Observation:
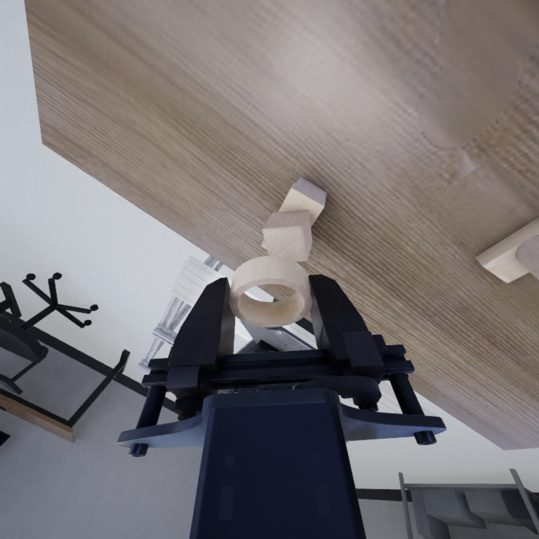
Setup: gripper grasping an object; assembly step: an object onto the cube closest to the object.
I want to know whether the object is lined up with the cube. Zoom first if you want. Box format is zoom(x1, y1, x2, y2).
zoom(200, 170, 350, 320)
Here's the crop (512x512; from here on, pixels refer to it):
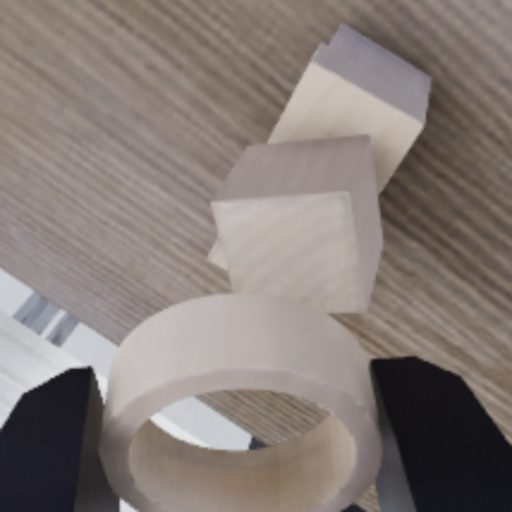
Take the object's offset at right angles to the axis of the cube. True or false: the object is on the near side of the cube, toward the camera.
True
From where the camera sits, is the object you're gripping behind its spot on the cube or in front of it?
In front
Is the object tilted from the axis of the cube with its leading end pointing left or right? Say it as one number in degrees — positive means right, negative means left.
-18
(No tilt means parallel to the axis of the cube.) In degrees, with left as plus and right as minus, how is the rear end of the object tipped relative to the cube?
-18°
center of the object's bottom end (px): (239, 388)
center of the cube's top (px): (289, 259)
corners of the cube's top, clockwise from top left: (208, 201), (352, 190), (367, 314), (235, 317)
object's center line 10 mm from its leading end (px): (241, 437)
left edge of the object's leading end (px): (110, 366)
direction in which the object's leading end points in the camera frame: [-0.02, -0.70, 0.71]
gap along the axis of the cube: 45.6 mm
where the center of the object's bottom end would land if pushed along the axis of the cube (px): (295, 251)
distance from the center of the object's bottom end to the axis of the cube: 2.5 mm
